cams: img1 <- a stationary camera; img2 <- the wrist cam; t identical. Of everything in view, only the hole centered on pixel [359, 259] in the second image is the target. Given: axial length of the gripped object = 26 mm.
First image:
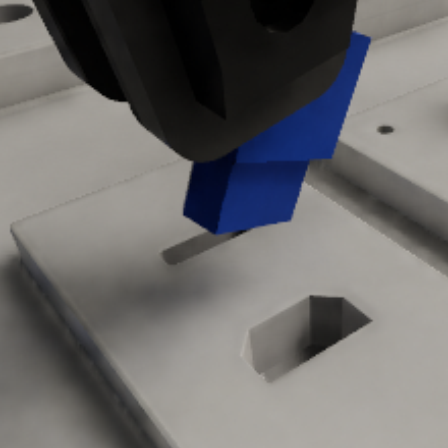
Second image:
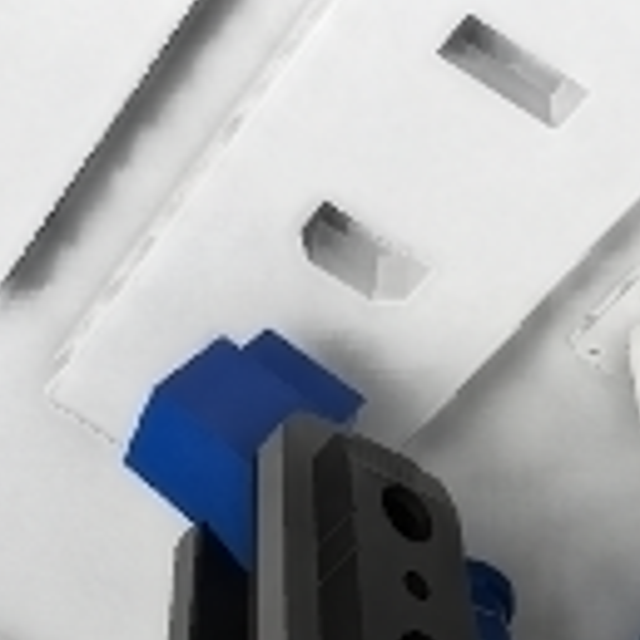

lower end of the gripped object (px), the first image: (235, 214)
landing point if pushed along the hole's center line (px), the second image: (317, 321)
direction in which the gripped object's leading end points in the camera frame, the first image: [-0.30, 0.83, 0.48]
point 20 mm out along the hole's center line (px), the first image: (296, 214)
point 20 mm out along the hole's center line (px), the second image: (346, 353)
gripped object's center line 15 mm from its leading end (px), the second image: (251, 435)
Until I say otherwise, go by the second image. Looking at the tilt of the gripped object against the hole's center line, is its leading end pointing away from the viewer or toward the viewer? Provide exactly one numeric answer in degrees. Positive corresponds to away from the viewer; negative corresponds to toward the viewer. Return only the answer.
10
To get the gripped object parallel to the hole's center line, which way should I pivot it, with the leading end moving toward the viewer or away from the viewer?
toward
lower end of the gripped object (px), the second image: (305, 384)
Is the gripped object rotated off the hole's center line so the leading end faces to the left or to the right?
right
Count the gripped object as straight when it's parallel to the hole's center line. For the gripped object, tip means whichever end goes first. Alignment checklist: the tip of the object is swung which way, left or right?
right
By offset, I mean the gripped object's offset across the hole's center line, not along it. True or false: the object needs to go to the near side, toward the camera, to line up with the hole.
True
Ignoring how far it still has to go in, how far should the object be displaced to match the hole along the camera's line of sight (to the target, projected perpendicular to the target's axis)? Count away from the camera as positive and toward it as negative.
-12.1 mm
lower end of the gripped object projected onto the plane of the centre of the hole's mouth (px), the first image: (244, 287)
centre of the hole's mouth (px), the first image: (300, 330)
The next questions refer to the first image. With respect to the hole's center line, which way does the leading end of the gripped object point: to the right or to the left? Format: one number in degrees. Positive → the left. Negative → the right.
20
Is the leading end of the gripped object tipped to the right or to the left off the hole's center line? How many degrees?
20 degrees left
